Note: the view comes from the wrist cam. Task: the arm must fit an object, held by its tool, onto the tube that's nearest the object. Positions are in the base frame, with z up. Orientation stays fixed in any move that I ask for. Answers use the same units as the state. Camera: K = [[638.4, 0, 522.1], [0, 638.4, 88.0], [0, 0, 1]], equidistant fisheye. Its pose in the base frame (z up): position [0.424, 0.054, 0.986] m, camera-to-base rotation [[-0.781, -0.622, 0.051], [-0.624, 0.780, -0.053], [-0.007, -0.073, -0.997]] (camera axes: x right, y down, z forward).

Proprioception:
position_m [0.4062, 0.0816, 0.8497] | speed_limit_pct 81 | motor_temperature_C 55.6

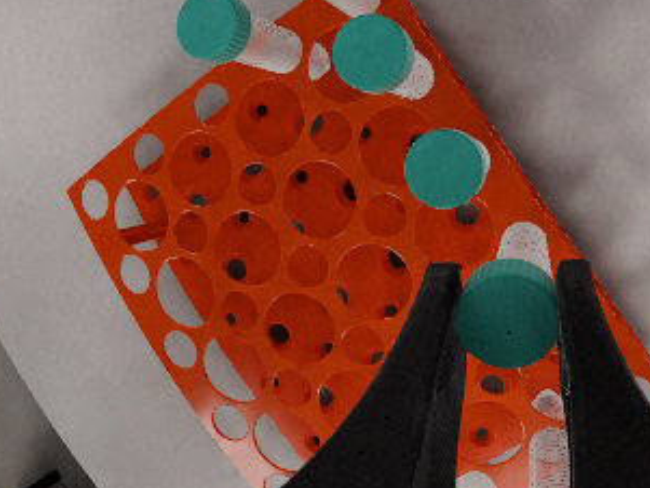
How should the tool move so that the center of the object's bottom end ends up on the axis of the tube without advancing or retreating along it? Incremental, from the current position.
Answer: [-0.0041, 0.0018, 0.0000]
